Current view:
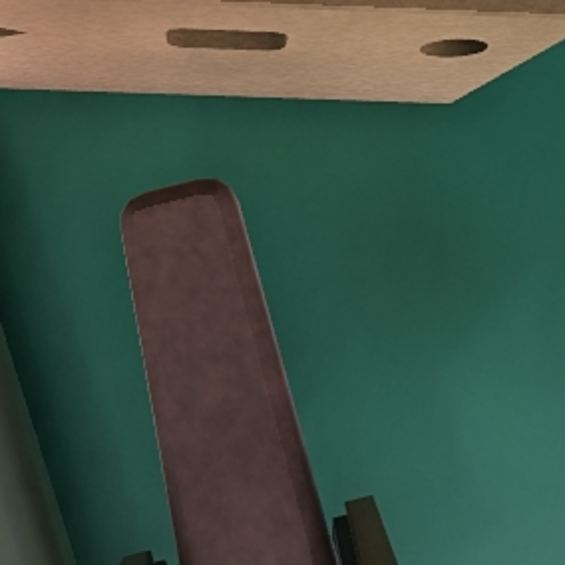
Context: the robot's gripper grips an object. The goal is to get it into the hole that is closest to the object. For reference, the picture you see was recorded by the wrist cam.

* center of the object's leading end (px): (173, 185)
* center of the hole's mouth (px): (226, 40)
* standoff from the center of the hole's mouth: 23 mm
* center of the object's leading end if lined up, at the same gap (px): (221, 184)
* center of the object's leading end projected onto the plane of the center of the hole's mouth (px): (180, 46)
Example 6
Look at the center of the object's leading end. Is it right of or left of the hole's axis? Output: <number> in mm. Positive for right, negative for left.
-7
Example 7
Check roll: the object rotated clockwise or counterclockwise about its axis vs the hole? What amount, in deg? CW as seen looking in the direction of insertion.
counterclockwise, 7°
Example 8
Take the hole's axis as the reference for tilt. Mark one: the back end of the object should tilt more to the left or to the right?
left
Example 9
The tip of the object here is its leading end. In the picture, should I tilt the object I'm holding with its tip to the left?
No
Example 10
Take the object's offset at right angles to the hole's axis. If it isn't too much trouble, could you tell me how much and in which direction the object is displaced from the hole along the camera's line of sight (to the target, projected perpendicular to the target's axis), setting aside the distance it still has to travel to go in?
5 mm away from the camera
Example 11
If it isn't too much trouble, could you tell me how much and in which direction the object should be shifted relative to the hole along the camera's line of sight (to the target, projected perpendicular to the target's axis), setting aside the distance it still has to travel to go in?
5 mm toward the camera
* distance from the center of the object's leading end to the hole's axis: 9 mm
